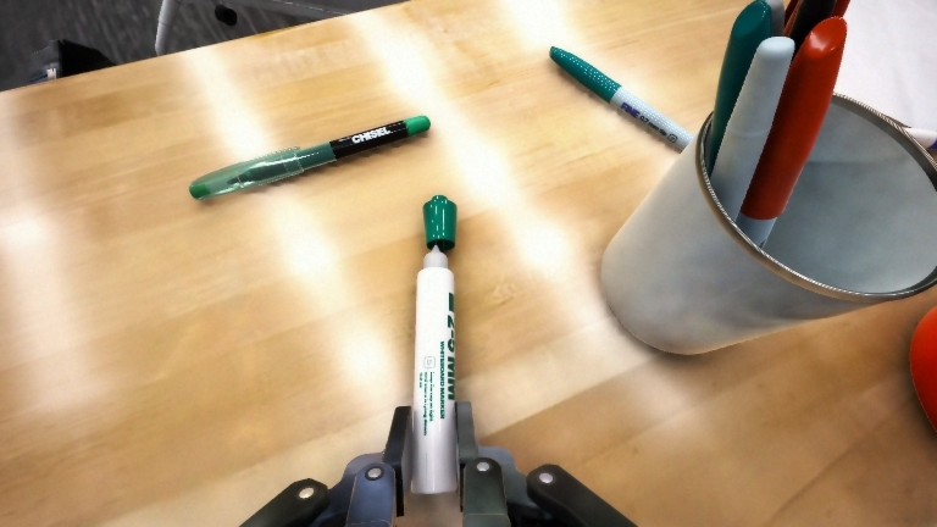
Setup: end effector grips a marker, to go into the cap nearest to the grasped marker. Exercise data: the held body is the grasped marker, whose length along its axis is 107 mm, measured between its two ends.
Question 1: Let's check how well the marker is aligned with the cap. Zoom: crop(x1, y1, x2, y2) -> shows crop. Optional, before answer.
crop(360, 230, 490, 360)
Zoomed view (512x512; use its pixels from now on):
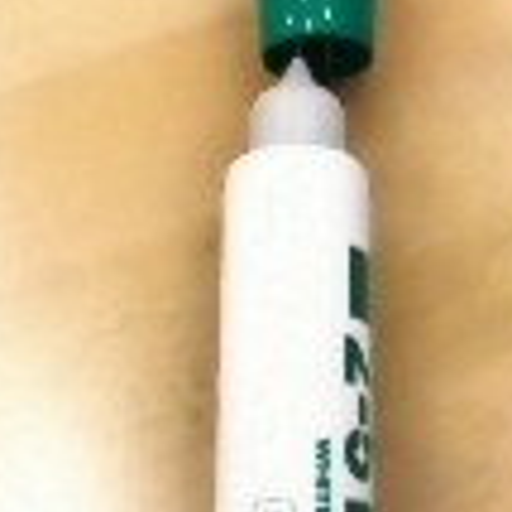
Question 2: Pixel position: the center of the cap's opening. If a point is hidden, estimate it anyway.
(317, 59)
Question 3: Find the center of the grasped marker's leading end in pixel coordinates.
(297, 57)
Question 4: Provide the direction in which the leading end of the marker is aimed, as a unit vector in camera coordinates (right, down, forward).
[-0.03, -0.92, 0.40]
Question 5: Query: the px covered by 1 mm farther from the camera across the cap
3.4
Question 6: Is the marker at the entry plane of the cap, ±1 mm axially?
Yes
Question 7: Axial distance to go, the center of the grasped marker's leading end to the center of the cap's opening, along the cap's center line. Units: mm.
0.6 mm
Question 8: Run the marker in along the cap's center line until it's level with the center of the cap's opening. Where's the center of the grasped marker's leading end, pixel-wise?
(297, 53)
